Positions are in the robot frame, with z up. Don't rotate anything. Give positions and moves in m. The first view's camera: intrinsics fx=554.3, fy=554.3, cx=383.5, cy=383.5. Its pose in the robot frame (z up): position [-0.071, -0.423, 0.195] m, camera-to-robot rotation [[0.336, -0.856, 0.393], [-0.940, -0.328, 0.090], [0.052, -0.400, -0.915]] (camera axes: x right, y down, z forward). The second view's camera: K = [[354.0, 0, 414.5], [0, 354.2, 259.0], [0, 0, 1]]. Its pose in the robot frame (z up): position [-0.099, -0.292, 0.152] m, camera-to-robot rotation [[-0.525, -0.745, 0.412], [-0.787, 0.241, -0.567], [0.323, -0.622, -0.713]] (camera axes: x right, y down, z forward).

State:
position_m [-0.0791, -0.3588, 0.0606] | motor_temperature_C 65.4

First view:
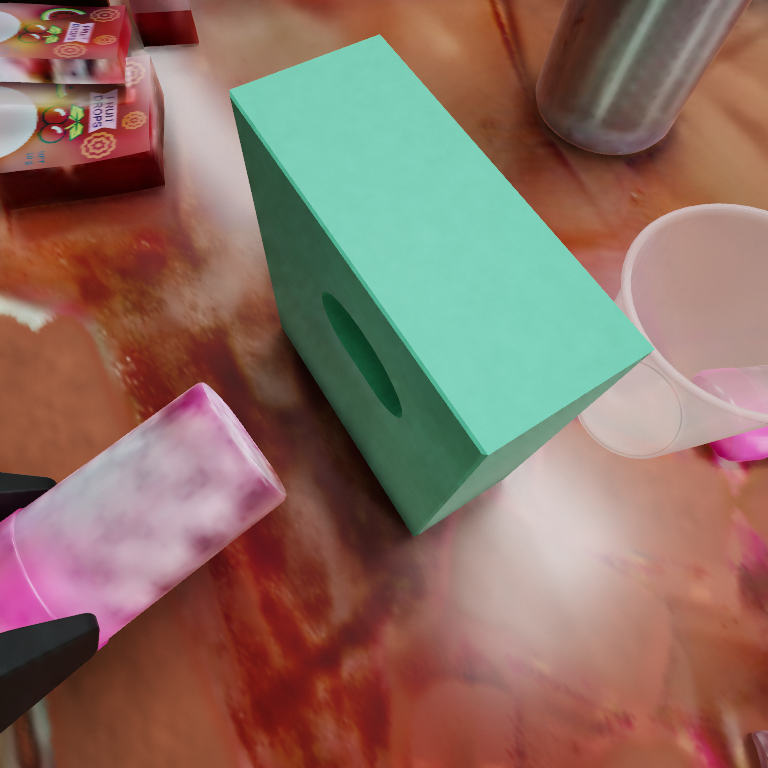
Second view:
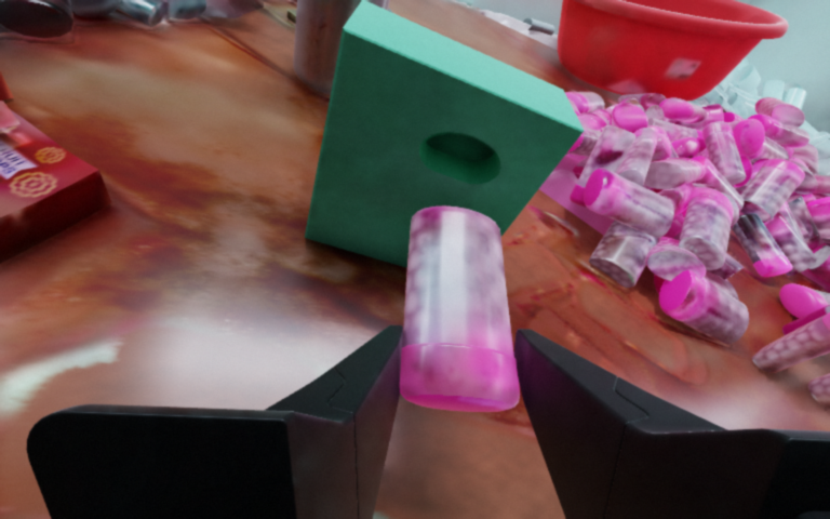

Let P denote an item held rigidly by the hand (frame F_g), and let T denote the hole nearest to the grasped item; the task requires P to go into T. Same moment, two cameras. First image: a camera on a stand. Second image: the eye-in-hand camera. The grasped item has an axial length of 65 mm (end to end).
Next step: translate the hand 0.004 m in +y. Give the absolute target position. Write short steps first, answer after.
Now at [-0.0791, -0.3588, 0.0606]
Move by [0.0000, 0.0040, 0.0000]
x: -0.0791 + 0.0000 = -0.0791
y: -0.3588 + 0.0040 = -0.3548
z: 0.0606 + 0.0000 = 0.0606
Answer: [-0.0791, -0.3548, 0.0606]
